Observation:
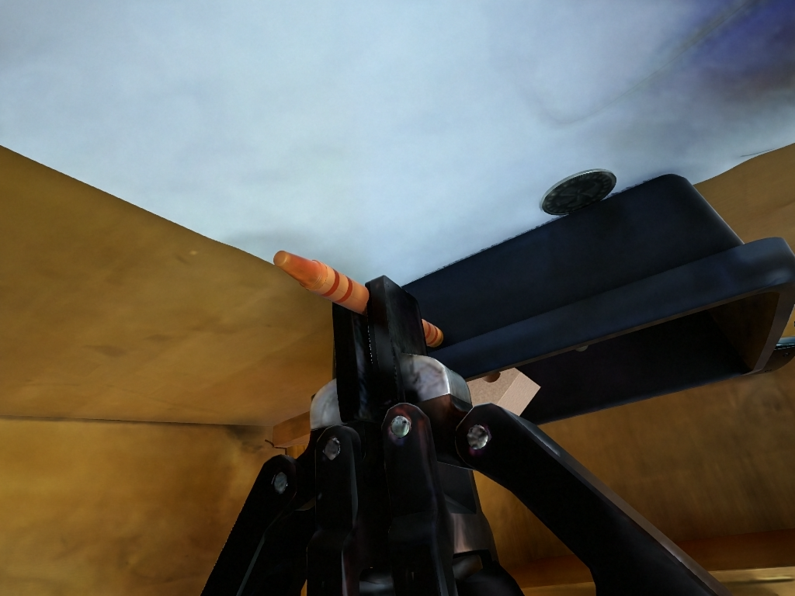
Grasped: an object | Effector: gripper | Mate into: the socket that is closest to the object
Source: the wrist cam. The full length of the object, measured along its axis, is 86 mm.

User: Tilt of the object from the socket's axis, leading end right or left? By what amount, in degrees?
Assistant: 1.0 deg right
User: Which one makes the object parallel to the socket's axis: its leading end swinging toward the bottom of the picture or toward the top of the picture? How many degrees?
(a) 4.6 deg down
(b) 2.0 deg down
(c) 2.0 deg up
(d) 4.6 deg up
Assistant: b
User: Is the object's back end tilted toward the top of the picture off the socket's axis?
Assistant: No
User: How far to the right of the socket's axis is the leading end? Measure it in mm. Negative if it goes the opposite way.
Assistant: -1.5
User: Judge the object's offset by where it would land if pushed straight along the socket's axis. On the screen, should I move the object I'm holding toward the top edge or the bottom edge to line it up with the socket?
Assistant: bottom
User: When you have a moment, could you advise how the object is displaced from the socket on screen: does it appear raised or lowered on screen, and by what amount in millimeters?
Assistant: Raised, 0.9 mm
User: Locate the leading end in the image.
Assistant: (434, 337)
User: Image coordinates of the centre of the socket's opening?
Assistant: (490, 372)
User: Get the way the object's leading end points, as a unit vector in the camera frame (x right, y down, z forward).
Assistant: [0.47, 0.28, 0.83]
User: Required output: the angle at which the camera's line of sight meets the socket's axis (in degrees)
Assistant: 20.0
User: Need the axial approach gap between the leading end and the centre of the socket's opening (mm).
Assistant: 65.3
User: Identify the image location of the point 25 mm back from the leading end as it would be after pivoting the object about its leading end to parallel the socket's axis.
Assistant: (404, 319)
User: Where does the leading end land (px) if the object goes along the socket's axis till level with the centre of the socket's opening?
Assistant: (487, 370)
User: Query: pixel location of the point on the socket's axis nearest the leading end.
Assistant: (438, 339)
